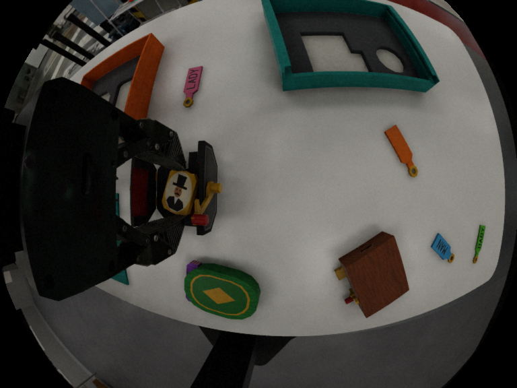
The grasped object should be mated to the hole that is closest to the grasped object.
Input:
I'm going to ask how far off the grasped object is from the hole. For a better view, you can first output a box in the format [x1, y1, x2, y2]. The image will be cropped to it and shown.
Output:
[130, 140, 230, 240]
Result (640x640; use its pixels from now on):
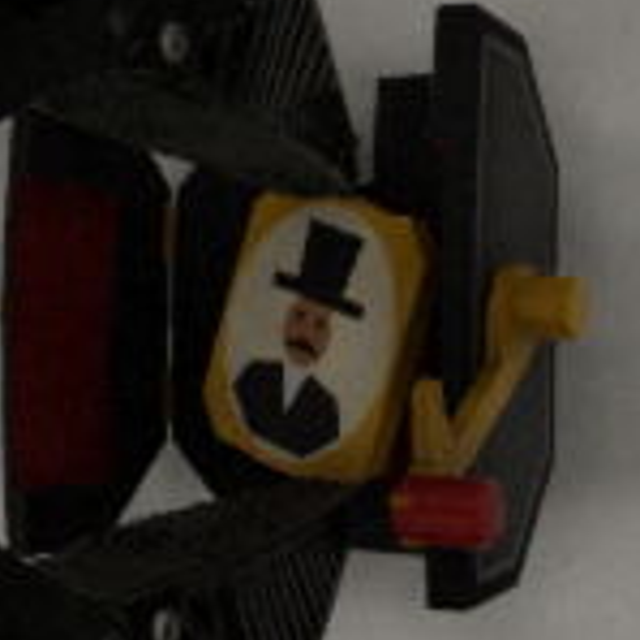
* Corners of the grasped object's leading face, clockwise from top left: (288, 171), (458, 235), (376, 503), (216, 422)
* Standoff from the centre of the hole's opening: 3.5 mm
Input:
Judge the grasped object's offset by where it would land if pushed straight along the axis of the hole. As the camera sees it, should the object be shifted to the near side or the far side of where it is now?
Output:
the far side
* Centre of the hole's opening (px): (328, 336)
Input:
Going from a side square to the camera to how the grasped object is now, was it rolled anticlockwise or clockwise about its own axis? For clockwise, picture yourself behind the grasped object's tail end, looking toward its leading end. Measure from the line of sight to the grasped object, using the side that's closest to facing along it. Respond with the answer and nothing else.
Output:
Clockwise
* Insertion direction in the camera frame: [0.15, 0.00, 0.99]
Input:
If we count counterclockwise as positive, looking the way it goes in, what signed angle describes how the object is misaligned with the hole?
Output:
-19°
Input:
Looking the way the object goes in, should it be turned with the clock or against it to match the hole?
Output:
Against it
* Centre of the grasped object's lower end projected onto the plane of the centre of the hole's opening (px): (338, 334)
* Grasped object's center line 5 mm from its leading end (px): (312, 333)
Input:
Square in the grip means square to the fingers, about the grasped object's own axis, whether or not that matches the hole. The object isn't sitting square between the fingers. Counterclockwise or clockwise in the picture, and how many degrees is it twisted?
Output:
Clockwise, 19°
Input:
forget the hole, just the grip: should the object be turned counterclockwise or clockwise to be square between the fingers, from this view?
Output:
counterclockwise
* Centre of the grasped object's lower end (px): (328, 333)
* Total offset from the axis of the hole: 2.2 mm
